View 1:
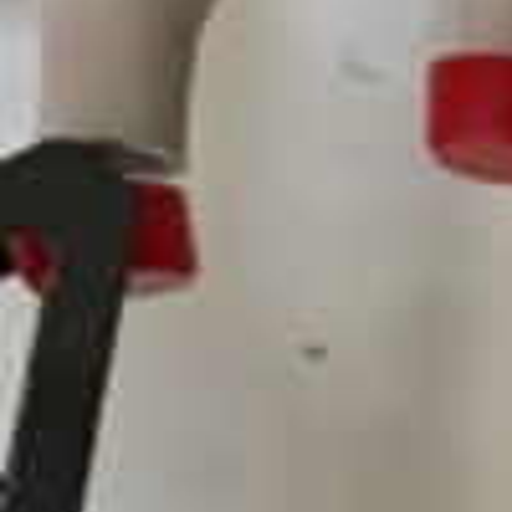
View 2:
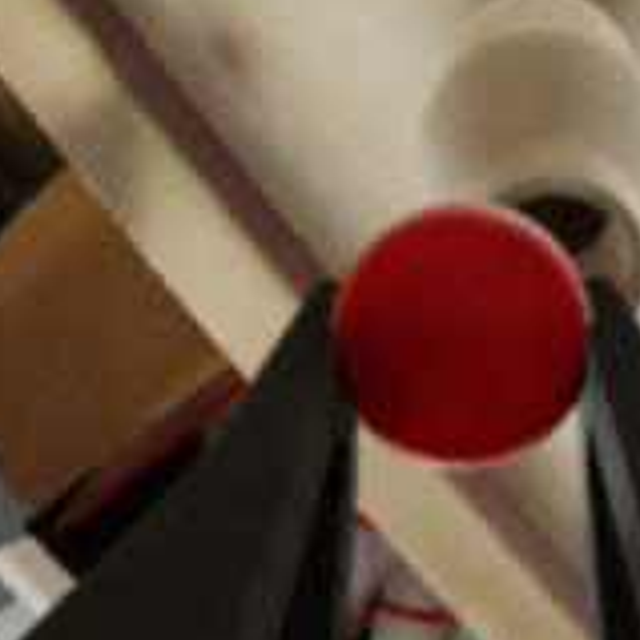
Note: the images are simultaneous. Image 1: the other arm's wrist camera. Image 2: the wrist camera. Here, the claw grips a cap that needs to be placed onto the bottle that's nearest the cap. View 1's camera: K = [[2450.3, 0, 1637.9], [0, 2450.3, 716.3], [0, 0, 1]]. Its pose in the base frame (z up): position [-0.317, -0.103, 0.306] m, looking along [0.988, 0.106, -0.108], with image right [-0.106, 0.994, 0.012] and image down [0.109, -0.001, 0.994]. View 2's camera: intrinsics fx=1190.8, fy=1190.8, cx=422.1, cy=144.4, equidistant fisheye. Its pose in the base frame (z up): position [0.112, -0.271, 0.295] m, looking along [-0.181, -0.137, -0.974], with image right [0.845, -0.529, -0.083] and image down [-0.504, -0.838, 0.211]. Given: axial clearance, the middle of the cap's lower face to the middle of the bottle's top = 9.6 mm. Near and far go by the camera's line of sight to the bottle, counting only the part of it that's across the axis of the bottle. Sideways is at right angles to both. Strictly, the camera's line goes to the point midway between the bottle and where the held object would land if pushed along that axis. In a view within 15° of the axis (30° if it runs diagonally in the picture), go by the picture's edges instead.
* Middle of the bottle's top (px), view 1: [112, 158]
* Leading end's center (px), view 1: [96, 197]
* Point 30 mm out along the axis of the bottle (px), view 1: [102, 338]
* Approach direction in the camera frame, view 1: [-0.01, -0.99, 0.11]
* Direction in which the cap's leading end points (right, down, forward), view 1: [-0.17, -0.98, -0.05]
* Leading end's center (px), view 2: [464, 321]
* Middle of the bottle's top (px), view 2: [555, 269]
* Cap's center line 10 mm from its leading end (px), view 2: [462, 336]
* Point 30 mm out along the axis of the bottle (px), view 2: [563, 377]
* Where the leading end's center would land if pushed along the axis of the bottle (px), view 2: [468, 291]
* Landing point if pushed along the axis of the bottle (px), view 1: [100, 138]
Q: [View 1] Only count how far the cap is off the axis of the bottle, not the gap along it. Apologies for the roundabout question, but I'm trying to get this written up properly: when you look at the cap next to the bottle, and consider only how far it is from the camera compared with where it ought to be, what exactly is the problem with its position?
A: It's too close to the camera
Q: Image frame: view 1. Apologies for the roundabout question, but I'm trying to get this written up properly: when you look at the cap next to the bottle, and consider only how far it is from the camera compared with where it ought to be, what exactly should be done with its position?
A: Move it farther from the camera
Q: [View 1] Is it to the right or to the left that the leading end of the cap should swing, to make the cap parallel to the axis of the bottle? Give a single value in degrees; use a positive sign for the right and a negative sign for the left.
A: 12
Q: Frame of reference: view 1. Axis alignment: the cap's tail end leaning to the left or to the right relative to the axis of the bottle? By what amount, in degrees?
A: Right, 12 degrees
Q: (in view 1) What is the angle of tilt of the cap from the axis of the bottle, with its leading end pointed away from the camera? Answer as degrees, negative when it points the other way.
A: -3
